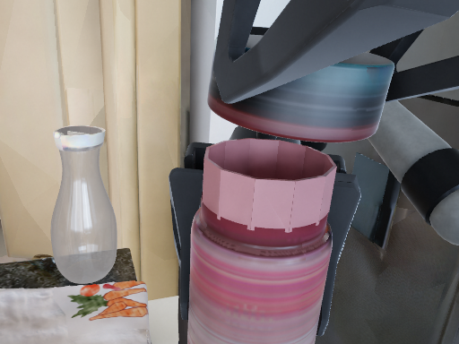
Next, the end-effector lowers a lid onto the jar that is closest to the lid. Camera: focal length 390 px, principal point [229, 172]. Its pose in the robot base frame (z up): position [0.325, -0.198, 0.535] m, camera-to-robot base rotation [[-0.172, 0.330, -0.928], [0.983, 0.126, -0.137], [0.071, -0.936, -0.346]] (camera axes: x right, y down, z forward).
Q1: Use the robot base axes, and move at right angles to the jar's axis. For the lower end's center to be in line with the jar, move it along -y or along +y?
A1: -y
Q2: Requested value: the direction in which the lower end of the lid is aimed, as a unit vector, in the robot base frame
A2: [-0.06, -0.07, -1.00]
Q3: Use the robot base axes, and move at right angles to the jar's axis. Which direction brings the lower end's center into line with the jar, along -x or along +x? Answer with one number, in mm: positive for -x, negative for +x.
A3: 14
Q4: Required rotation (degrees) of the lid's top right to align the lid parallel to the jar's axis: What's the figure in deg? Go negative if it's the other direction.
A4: -4
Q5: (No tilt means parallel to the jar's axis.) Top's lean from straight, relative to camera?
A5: 4° toward the camera.
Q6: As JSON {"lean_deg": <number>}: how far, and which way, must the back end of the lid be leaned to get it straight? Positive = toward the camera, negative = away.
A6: {"lean_deg": -4}
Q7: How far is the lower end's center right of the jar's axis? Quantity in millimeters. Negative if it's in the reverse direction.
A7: 7
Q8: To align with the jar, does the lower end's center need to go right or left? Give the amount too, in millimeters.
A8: Left, 7 mm
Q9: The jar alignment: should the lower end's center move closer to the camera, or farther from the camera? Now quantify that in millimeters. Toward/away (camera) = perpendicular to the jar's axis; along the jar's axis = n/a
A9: Farther, 14 mm
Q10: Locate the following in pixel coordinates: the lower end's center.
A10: [289, 114]
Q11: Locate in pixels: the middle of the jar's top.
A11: [268, 155]
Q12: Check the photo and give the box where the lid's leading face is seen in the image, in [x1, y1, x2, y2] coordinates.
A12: [207, 92, 375, 144]
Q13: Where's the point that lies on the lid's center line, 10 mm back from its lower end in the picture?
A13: [294, 88]
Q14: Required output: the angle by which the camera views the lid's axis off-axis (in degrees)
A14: 75 deg
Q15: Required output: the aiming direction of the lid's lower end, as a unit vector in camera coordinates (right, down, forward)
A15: [-0.13, 0.90, 0.41]
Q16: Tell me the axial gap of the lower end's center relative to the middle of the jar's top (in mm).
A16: 22 mm
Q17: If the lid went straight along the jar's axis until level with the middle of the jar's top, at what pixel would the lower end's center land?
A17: [283, 167]
